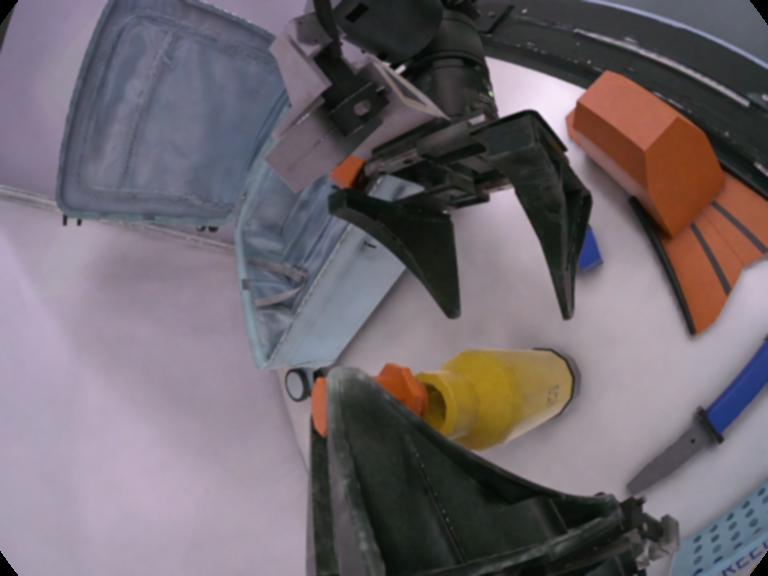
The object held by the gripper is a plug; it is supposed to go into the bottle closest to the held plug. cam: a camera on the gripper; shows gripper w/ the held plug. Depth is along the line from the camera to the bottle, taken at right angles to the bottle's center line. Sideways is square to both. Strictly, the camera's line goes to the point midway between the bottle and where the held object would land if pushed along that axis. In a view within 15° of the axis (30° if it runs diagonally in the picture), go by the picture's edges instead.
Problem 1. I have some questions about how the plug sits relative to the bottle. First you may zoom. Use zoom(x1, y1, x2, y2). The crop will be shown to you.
zoom(290, 290, 480, 480)
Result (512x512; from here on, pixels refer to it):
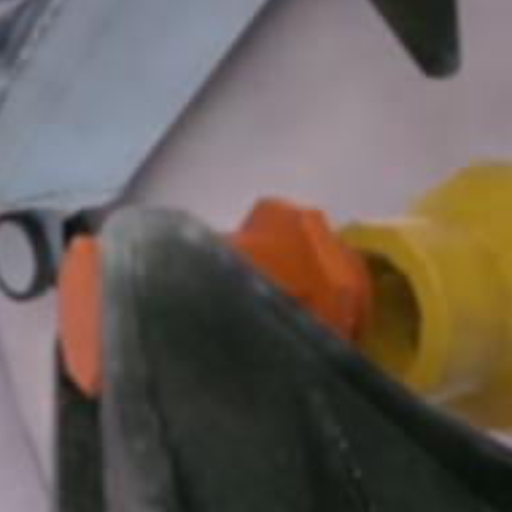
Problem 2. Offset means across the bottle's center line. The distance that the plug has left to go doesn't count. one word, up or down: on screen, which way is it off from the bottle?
up
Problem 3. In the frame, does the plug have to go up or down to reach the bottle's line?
It has to go down in the frame.
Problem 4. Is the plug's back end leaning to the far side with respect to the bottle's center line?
yes
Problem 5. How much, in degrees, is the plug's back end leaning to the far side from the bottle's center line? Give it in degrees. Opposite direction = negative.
+14
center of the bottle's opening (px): [361, 322]
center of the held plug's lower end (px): [337, 295]
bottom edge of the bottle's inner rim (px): [371, 393]
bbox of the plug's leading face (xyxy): [304, 234, 375, 355]
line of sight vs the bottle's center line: 40°
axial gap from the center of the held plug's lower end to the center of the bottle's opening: 5.0 mm
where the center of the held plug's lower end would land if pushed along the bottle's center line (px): [357, 293]
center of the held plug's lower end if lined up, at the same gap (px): [342, 326]
